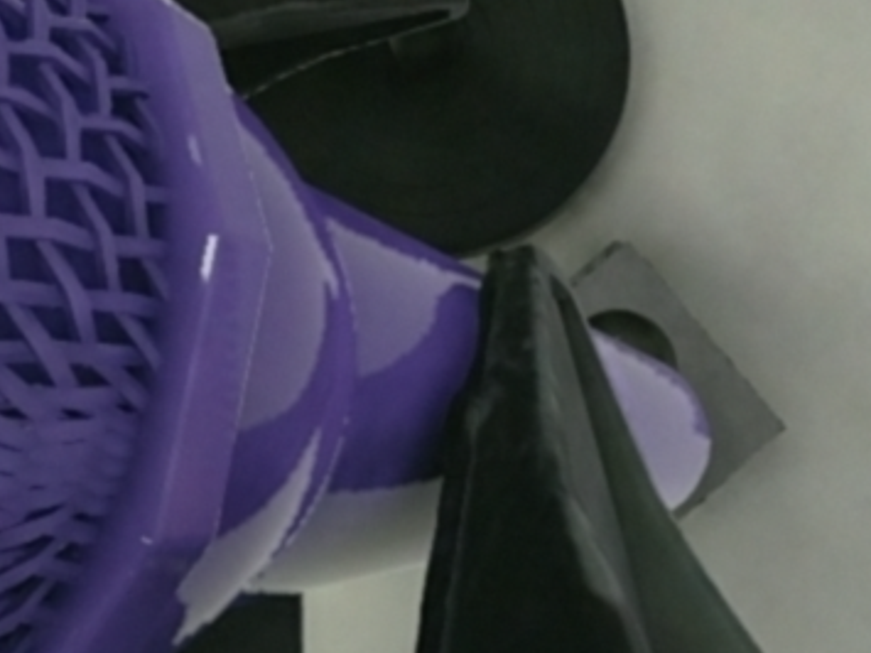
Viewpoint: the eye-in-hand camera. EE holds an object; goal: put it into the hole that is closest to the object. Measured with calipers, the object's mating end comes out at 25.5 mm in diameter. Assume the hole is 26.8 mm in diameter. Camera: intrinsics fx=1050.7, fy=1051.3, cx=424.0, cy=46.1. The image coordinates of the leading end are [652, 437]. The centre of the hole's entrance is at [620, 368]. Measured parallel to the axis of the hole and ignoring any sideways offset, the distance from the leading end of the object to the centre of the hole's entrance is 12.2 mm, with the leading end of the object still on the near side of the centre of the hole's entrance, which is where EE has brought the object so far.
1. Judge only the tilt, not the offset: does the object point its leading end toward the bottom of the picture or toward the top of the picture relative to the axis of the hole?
down
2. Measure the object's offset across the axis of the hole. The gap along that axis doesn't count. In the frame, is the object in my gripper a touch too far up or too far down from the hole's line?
down
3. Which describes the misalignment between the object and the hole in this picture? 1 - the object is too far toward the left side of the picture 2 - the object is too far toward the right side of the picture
2
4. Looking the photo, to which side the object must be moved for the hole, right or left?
Left
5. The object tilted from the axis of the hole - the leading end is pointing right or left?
right
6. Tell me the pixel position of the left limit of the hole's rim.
[562, 368]
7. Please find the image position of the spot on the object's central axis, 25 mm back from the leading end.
[624, 433]
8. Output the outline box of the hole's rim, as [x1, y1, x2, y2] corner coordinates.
[562, 309, 678, 428]
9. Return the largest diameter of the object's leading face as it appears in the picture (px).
125
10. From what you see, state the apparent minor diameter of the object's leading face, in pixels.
113
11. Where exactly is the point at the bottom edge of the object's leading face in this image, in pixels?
[652, 500]
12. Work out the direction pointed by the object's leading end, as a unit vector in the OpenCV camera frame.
[0.40, 0.35, 0.85]
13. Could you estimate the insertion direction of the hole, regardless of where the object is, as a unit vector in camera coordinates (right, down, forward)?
[0.05, 0.21, 0.98]
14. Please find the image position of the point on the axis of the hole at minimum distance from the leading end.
[627, 373]
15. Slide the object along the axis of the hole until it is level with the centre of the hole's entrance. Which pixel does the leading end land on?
[643, 429]
